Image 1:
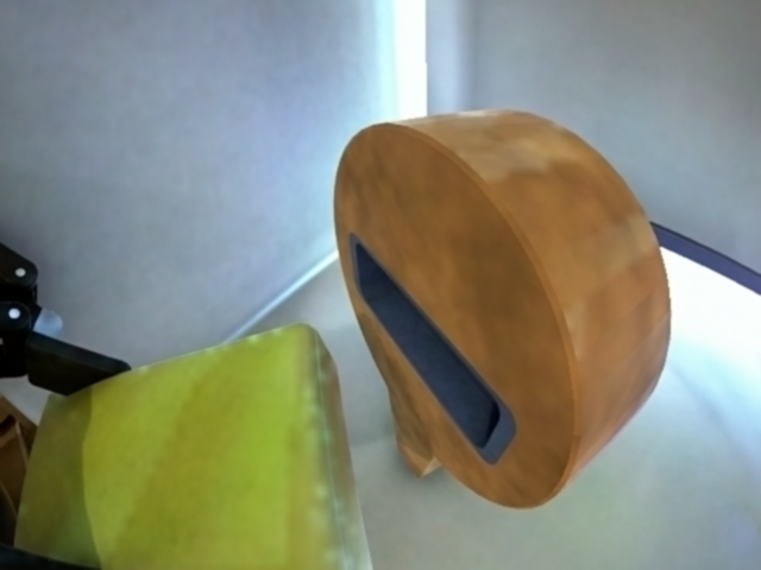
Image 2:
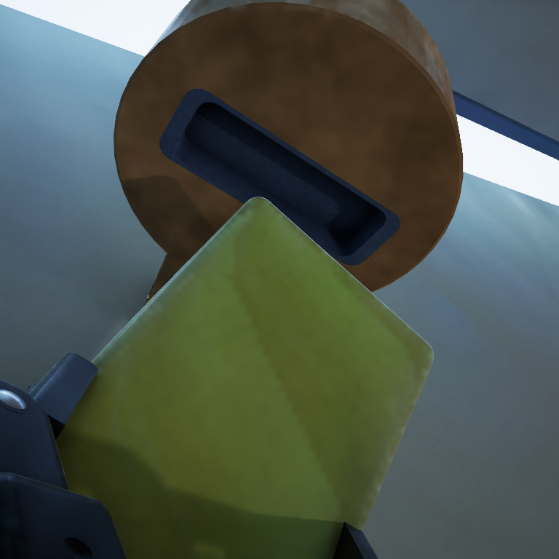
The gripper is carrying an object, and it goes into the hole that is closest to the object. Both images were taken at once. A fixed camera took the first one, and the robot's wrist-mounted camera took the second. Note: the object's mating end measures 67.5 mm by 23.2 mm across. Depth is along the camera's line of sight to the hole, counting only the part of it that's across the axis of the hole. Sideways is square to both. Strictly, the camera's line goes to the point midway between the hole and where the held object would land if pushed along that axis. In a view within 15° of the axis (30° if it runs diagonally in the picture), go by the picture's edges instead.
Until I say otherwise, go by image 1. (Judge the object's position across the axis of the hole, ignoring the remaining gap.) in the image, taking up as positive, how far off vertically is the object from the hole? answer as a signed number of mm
-19 mm

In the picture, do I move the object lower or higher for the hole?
Move it higher in the picture.

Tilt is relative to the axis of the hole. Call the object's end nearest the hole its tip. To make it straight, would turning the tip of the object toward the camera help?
No

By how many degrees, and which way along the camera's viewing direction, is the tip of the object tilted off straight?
17° toward the camera

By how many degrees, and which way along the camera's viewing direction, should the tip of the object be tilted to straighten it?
17° away from the camera

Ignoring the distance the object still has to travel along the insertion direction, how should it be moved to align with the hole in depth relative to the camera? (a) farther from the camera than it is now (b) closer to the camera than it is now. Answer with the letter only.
a

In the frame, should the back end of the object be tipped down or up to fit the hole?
down

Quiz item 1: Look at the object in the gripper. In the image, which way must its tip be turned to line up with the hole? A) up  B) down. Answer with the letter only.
A
